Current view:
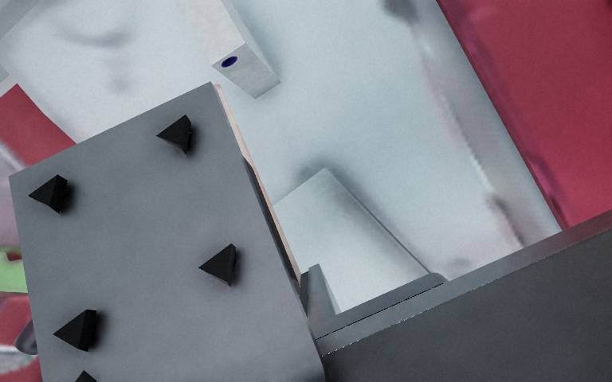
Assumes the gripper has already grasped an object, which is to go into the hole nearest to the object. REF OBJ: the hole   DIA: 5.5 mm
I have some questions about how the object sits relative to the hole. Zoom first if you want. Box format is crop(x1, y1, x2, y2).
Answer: crop(140, 30, 270, 160)
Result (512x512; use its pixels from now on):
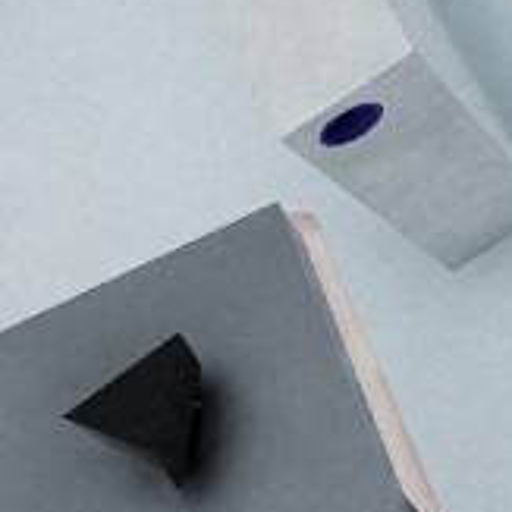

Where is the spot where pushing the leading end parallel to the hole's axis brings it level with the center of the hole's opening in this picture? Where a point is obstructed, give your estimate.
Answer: (267, 175)

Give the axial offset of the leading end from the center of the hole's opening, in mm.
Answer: 5.1 mm

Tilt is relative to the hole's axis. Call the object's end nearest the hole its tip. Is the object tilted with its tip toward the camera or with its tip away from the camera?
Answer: It's tilted 6.1° with its tip away from the camera.

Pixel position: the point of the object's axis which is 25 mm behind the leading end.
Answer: (393, 456)

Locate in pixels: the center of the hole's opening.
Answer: (351, 124)

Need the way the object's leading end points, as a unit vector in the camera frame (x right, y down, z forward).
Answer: [-0.40, -0.89, 0.21]

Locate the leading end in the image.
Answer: (293, 221)

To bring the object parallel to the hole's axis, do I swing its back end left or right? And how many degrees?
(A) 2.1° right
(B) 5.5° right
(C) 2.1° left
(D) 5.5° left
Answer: B

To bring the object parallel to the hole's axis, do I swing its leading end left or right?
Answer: Left

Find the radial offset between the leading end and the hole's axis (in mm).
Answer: 9.1 mm
